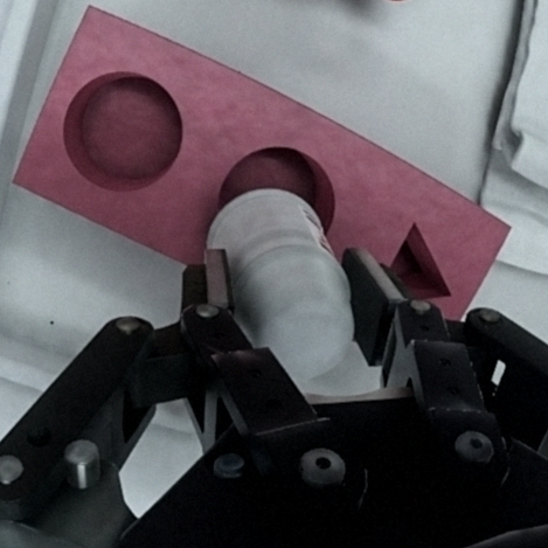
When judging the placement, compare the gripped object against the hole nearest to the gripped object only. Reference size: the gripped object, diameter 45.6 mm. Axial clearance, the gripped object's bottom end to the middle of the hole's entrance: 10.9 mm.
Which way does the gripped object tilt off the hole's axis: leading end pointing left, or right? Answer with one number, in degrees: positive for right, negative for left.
-2

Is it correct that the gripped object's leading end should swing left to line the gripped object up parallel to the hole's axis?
No

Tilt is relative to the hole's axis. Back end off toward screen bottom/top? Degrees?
Toward screen bottom, 6°

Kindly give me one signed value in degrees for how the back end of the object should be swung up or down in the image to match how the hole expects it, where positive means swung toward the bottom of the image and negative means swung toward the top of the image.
-6°

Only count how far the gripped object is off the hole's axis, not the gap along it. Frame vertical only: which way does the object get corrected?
Toward the top

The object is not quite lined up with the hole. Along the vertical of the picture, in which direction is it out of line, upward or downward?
Downward

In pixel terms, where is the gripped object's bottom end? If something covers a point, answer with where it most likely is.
x=265, y=245

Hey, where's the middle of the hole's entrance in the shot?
x=277, y=206

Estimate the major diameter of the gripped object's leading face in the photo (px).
117

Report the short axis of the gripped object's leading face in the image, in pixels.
107

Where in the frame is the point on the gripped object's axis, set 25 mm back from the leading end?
x=276, y=271

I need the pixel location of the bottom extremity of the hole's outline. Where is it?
x=274, y=263

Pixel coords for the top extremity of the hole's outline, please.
x=279, y=146

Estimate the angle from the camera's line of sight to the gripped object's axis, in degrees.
23

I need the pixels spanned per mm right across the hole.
2.4

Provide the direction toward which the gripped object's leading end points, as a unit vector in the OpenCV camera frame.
[0.01, -0.33, 0.94]

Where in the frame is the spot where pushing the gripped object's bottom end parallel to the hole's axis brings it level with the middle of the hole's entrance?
x=262, y=238
